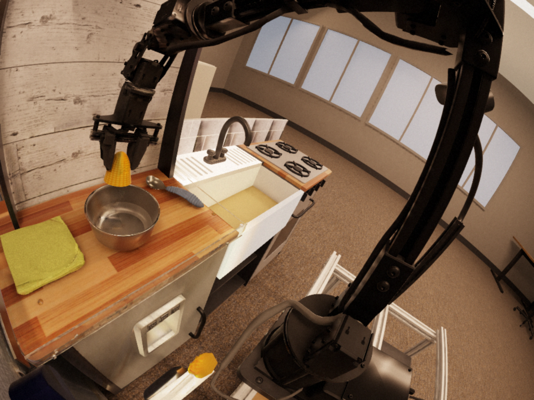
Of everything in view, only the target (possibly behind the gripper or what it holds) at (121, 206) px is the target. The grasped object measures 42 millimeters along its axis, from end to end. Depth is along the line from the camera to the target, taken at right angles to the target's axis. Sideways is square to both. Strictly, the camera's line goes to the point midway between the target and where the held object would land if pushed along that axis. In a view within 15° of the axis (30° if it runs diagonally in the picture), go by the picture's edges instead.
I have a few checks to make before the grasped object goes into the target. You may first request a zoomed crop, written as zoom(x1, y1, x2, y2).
zoom(60, 140, 200, 280)
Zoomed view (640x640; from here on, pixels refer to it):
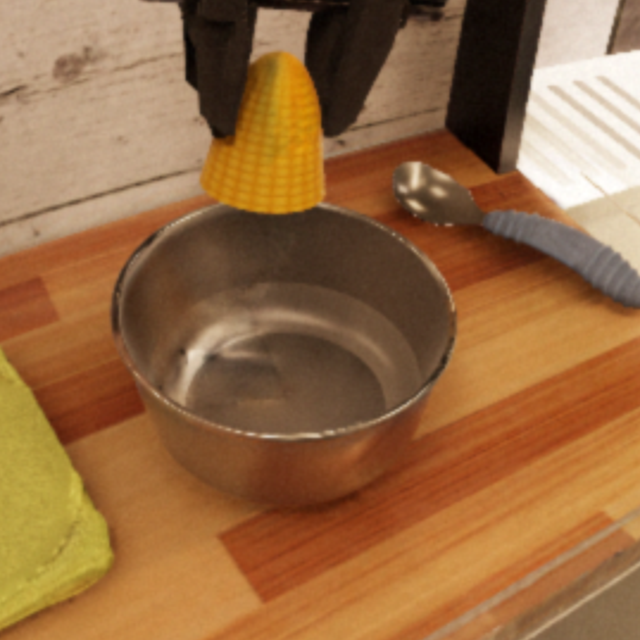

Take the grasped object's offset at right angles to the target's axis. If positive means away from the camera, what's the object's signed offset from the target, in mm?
+10 mm

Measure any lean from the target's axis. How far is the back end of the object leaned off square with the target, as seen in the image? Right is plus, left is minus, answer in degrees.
6°

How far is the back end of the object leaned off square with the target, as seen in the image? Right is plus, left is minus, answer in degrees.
6°

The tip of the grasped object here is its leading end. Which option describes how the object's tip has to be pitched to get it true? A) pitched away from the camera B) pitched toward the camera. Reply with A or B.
A

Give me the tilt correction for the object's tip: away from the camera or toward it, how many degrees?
Away from the camera, 11°

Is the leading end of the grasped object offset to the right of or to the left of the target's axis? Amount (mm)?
left, 7 mm

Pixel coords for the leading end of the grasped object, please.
(262, 184)

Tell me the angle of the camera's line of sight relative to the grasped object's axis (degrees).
67°

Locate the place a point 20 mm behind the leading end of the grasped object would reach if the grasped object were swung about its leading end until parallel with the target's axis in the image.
(264, 127)

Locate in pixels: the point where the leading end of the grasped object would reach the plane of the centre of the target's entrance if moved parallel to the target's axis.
(261, 282)

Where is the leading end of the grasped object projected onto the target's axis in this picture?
(284, 203)

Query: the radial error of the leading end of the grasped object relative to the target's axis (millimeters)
12 mm
